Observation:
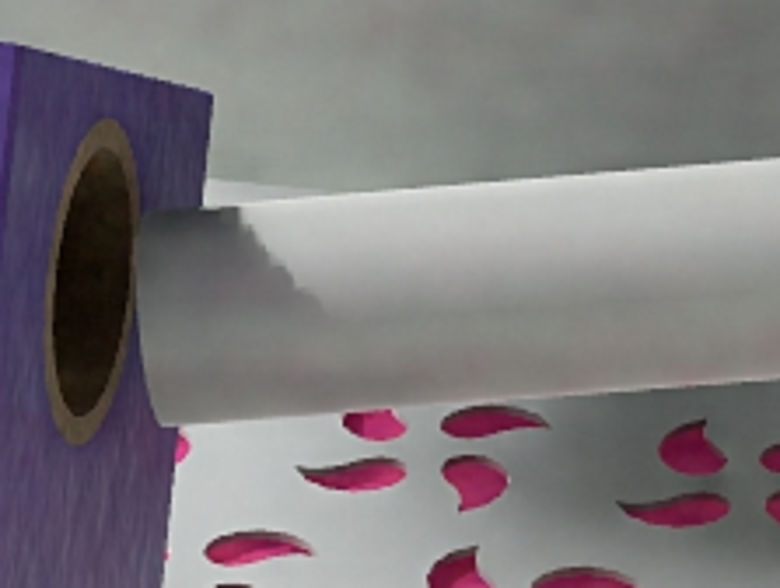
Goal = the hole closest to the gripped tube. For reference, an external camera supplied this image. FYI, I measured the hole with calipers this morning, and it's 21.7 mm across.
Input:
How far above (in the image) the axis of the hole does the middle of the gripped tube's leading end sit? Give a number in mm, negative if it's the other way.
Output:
-2
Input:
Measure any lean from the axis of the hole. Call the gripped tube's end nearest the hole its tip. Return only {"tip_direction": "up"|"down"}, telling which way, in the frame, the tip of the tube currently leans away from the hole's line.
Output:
{"tip_direction": "down"}
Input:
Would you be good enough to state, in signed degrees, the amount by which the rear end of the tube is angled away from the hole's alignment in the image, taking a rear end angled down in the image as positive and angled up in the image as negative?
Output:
-10.3°
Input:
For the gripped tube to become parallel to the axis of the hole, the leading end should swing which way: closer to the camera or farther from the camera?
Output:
Farther
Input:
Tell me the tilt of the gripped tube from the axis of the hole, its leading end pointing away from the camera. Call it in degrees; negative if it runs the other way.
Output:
-6.2
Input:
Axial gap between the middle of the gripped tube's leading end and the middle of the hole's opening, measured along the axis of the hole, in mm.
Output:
5 mm
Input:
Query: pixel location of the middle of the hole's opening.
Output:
(93, 282)
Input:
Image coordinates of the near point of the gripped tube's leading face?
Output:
(137, 315)
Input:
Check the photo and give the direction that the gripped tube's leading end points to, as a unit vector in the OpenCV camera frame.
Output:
[-0.99, 0.09, 0.13]
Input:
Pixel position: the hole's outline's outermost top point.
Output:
(107, 146)
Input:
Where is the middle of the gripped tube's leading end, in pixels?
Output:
(155, 319)
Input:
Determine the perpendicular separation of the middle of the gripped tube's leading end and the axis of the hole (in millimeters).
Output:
3 mm
